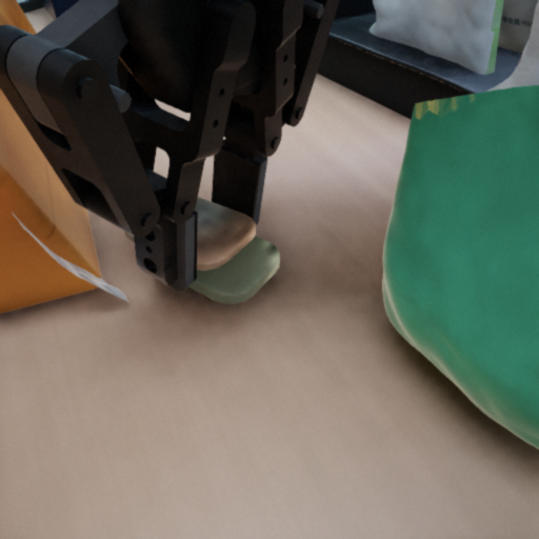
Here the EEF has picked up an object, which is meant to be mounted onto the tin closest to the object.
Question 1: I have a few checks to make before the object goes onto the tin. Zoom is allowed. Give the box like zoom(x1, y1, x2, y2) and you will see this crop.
zoom(30, 90, 330, 390)
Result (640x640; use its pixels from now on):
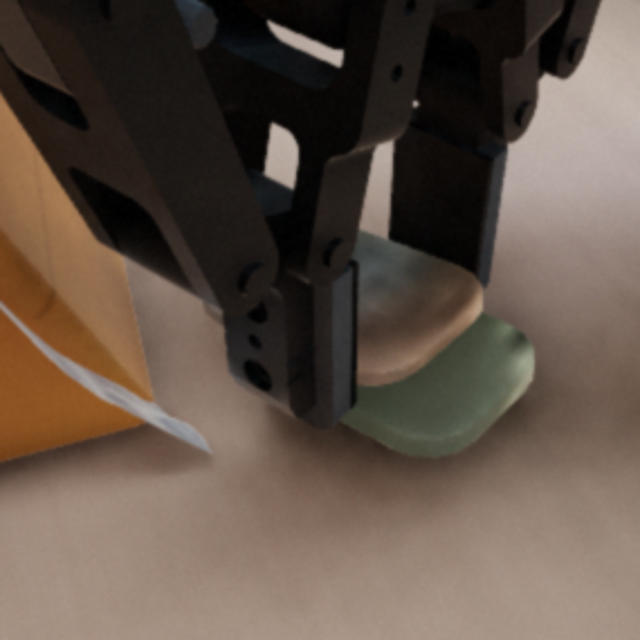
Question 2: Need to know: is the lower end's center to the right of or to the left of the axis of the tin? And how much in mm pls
9.8 mm left
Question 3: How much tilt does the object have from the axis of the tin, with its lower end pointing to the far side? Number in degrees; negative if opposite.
-2
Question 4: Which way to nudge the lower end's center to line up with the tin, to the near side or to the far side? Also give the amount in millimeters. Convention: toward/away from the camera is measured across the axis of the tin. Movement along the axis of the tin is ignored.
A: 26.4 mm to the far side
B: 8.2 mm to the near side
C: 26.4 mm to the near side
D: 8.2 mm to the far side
B
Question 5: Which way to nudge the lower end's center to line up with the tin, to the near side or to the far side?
near side
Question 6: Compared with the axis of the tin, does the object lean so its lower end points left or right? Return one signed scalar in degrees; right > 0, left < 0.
3
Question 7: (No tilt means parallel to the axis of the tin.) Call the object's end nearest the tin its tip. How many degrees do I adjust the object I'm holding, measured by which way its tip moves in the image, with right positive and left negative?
-3°
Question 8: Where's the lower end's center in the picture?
(341, 302)
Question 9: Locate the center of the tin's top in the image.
(392, 342)
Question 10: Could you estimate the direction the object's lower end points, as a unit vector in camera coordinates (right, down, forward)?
[-0.01, 0.76, 0.65]
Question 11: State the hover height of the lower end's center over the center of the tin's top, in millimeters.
4.1
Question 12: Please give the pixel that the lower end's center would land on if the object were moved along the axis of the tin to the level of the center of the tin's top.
(342, 318)
